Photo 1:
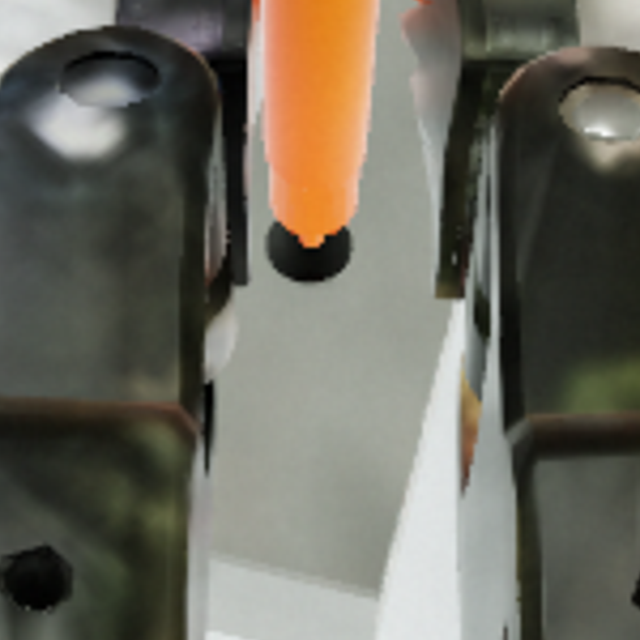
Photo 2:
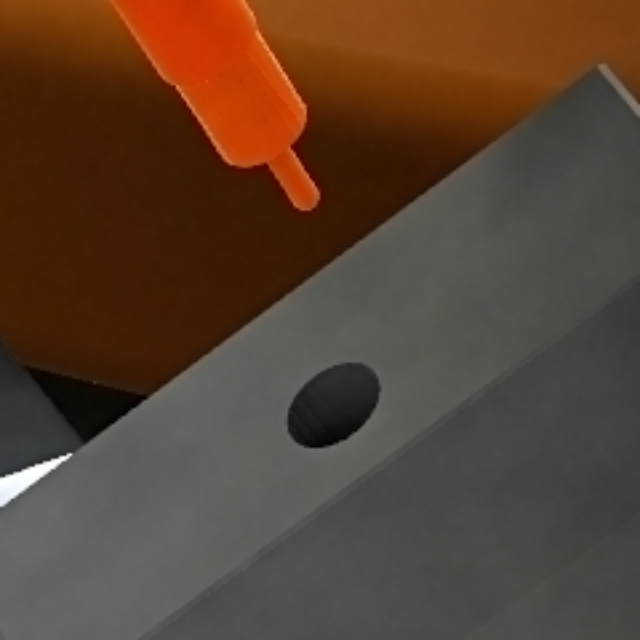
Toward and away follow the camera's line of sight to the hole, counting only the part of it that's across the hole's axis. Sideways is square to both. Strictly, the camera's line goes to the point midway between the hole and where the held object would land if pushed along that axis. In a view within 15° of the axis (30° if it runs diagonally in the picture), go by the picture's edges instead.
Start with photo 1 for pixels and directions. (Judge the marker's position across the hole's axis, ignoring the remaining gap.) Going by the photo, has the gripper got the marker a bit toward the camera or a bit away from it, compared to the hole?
A bit toward the camera, 9.4 mm.
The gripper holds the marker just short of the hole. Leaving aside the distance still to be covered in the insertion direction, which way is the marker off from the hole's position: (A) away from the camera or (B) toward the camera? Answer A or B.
B
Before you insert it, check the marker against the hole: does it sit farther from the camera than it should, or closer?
Closer
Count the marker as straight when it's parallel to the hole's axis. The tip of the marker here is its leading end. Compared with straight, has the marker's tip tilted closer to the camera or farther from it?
Farther from the camera.
